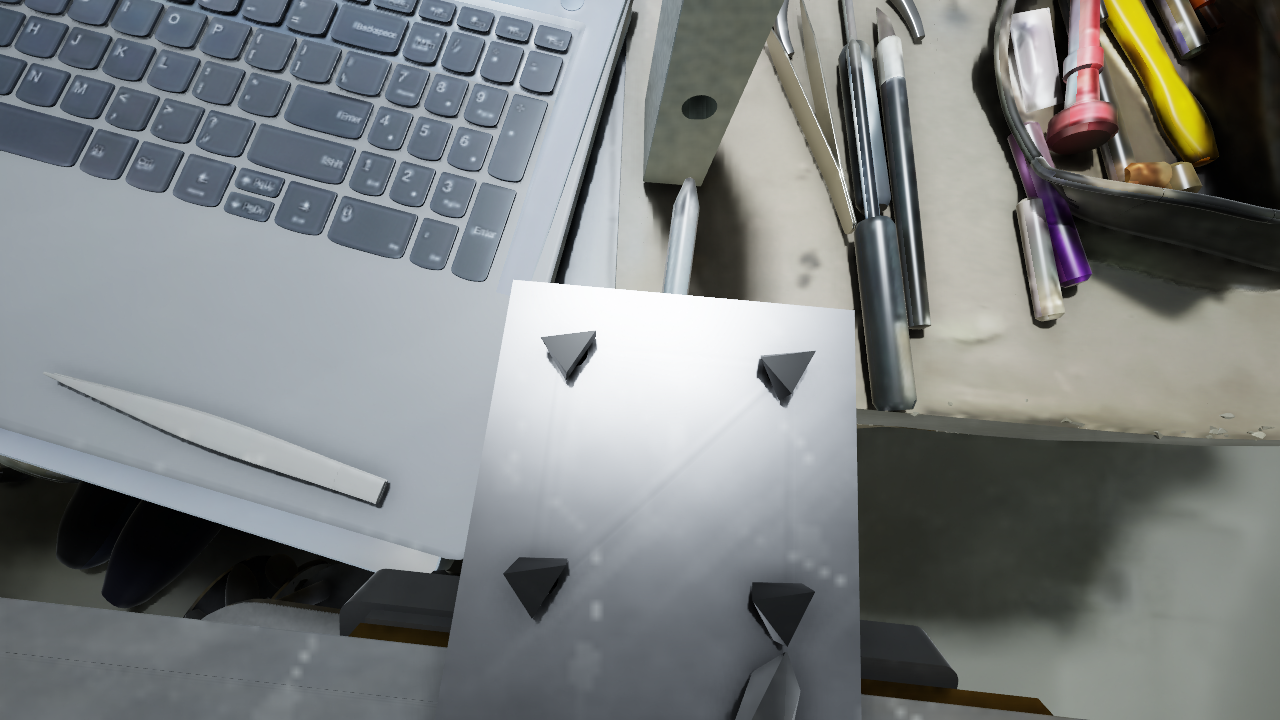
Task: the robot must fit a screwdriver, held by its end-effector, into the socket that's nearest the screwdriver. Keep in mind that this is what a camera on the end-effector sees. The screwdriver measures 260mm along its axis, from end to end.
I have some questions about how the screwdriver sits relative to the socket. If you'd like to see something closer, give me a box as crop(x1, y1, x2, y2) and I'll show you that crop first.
crop(570, 40, 800, 270)
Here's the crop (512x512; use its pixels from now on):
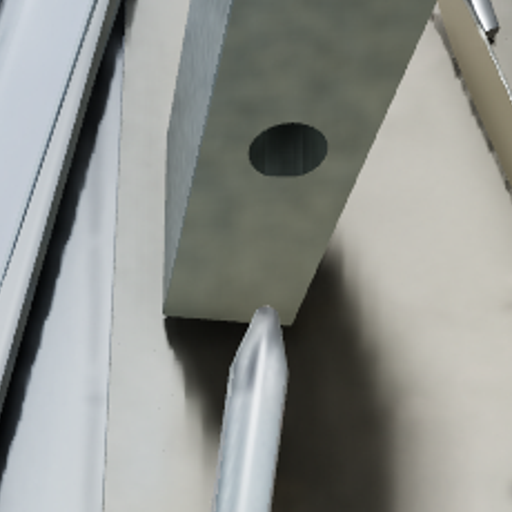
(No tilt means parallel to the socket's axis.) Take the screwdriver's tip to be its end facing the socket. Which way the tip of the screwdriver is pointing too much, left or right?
It points too much to the right.
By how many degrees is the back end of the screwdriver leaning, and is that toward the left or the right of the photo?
7°, toward the left.
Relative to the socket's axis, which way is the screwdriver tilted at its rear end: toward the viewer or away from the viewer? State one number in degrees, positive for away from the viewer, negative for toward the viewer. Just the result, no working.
+6
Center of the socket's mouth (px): [287, 151]
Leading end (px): [268, 305]
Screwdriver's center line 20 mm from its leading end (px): [248, 451]
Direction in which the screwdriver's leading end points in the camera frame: [0.14, -0.99, 0.06]
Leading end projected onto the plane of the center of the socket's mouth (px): [268, 150]
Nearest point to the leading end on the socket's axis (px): [287, 305]
